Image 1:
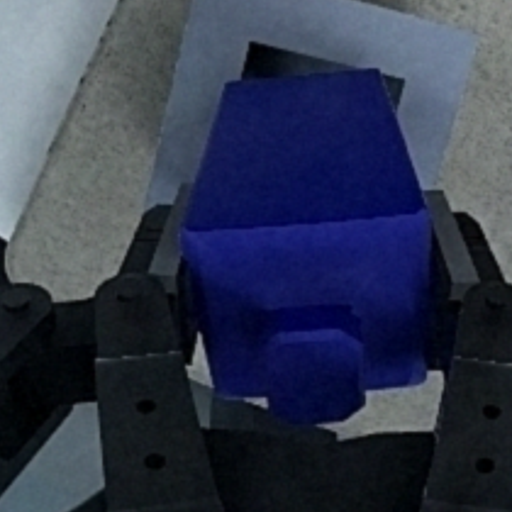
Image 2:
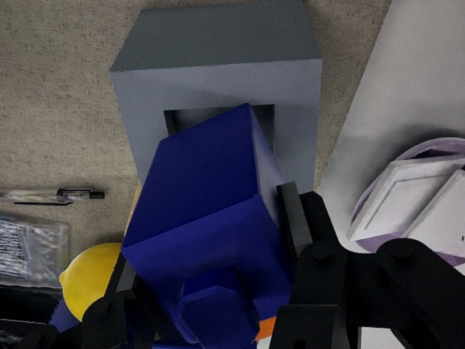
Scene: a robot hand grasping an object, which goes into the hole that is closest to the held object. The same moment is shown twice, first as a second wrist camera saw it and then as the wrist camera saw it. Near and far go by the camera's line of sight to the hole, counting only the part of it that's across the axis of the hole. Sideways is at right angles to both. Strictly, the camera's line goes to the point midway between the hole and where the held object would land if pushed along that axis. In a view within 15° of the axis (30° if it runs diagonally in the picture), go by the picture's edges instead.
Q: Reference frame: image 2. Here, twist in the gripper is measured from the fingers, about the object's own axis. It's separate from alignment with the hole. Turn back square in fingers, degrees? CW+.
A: +7°

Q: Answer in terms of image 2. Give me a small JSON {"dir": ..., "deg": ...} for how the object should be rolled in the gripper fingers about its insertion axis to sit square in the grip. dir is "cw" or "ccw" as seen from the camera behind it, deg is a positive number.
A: {"dir": "cw", "deg": 7}

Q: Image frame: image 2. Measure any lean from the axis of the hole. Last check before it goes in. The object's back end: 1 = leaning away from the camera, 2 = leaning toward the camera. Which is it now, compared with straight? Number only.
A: 2

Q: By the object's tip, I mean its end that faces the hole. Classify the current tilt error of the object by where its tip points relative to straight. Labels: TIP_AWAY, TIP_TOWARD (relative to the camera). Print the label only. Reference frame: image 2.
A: TIP_AWAY

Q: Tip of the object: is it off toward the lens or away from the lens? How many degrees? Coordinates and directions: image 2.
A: Away from the lens, 12°

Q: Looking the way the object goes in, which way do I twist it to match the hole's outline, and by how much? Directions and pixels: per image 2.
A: Clockwise, 21°

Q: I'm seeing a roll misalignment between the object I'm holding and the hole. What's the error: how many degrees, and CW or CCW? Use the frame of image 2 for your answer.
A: 21° CCW
